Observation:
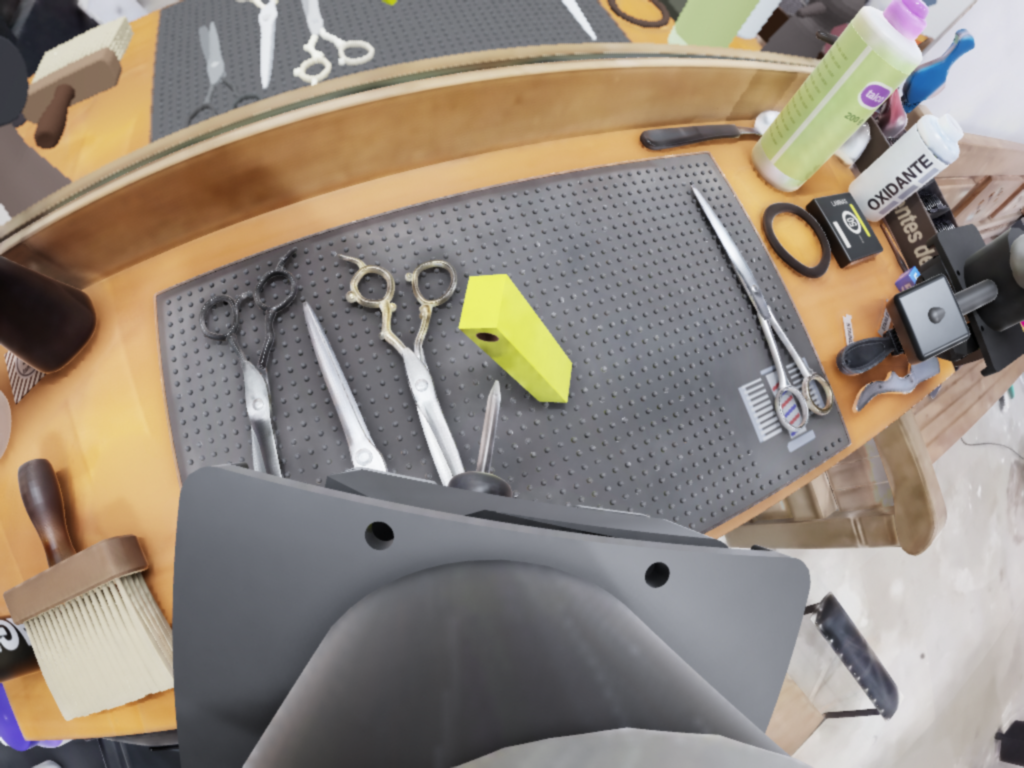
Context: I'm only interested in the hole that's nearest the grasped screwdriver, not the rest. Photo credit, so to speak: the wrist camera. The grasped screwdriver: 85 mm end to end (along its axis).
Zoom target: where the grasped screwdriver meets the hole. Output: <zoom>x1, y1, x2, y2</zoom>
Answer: <zoom>420, 270, 610, 460</zoom>
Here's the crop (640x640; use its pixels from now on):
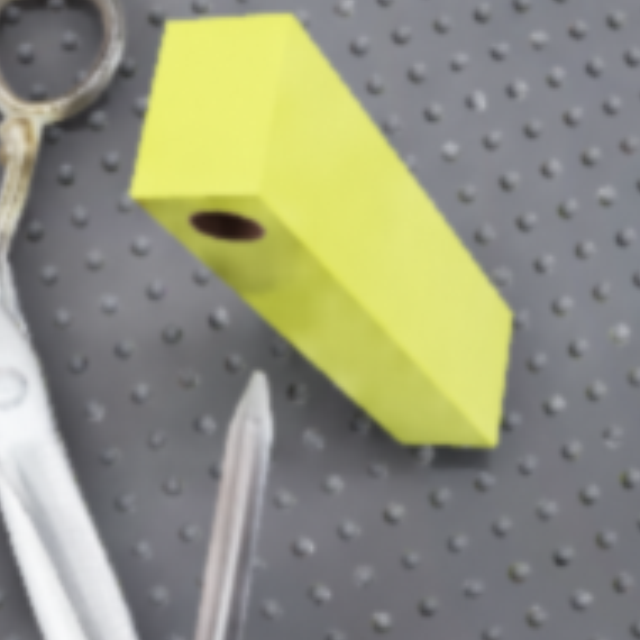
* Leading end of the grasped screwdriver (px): [259, 373]
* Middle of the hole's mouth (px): [226, 226]
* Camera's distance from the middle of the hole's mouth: 19.3 cm
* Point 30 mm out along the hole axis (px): [181, 476]
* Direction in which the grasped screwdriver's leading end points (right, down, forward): [0.13, -0.90, 0.42]
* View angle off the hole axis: 69 degrees

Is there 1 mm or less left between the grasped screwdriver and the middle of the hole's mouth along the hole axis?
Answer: No
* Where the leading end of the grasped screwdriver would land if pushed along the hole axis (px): [283, 237]
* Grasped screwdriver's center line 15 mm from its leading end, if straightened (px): [237, 502]

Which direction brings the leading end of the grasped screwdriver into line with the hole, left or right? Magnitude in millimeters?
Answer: 7 mm left

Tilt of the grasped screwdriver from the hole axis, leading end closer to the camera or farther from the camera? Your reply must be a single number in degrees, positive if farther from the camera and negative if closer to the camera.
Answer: 8

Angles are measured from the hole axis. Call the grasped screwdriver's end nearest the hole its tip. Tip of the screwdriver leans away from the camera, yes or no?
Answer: Yes

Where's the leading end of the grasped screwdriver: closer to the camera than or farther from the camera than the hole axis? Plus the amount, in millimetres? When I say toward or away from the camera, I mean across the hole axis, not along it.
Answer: 0 mm
